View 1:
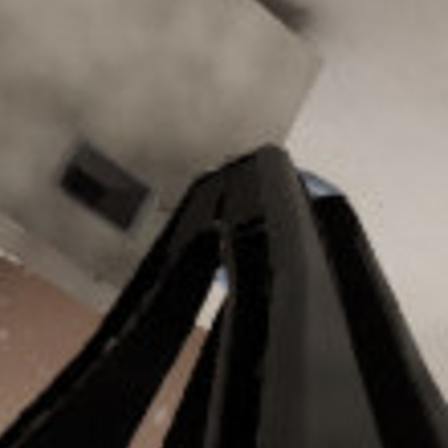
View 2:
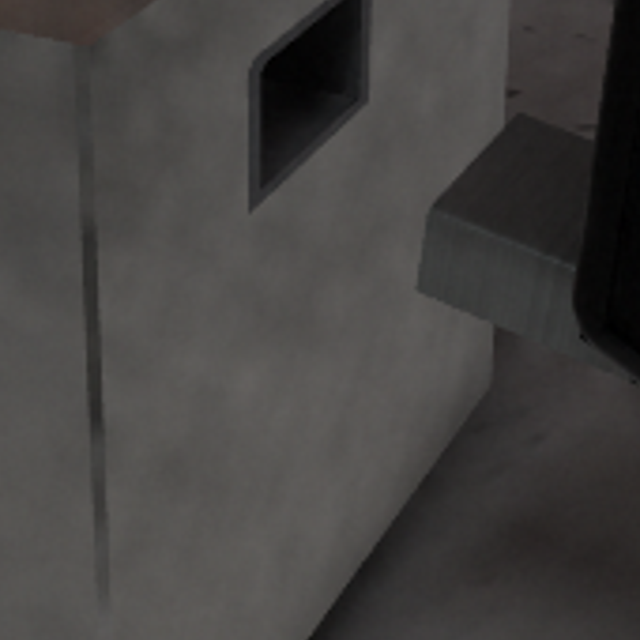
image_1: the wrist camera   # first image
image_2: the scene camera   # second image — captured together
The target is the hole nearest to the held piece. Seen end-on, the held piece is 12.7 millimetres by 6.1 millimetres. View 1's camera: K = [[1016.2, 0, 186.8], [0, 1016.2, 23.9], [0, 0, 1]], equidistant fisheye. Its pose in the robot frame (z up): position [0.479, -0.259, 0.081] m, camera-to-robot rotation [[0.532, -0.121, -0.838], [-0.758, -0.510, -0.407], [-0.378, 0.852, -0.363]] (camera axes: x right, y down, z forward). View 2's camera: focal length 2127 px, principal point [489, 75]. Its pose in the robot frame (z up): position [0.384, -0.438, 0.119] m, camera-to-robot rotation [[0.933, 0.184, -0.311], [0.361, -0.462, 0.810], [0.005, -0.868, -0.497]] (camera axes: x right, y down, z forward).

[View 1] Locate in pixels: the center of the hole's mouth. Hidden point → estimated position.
[105, 187]

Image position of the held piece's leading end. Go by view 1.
[191, 210]

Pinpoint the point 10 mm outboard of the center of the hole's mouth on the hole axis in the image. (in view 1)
[134, 188]

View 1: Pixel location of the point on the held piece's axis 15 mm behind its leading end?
[257, 204]

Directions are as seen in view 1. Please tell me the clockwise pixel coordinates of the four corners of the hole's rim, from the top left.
[82, 140], [150, 189], [127, 233], [57, 184]

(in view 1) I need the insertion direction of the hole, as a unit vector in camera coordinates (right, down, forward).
[-0.53, 0.12, 0.84]

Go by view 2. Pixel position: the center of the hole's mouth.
[313, 83]

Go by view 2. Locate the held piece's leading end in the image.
[469, 197]

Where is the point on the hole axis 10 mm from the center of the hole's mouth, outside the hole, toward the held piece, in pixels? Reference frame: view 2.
[454, 112]

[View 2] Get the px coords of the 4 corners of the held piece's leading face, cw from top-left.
[522, 107], [508, 186], [414, 291], [427, 208]

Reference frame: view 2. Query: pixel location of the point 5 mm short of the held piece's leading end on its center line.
[544, 227]

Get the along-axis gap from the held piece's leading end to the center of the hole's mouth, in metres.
0.014

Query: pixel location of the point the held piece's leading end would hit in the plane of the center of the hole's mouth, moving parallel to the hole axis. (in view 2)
[255, 150]

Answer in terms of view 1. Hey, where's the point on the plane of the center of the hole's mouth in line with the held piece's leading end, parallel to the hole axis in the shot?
[145, 207]

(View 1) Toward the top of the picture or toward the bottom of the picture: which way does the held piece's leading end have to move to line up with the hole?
Up

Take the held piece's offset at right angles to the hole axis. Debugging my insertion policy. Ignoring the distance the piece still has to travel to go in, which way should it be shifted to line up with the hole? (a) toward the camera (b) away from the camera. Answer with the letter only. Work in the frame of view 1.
a

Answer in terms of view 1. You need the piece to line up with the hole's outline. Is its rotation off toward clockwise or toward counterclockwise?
It's off toward counterclockwise.

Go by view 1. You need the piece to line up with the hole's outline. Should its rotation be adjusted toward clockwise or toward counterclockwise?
It should be adjusted toward clockwise.

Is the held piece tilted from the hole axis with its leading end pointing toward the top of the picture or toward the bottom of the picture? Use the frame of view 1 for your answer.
Down

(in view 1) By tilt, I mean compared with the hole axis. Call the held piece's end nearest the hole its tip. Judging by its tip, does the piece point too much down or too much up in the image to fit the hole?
down

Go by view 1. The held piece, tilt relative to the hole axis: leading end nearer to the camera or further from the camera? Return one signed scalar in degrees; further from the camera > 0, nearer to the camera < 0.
-8

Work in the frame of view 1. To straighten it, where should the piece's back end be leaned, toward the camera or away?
It should be leaned toward the camera.
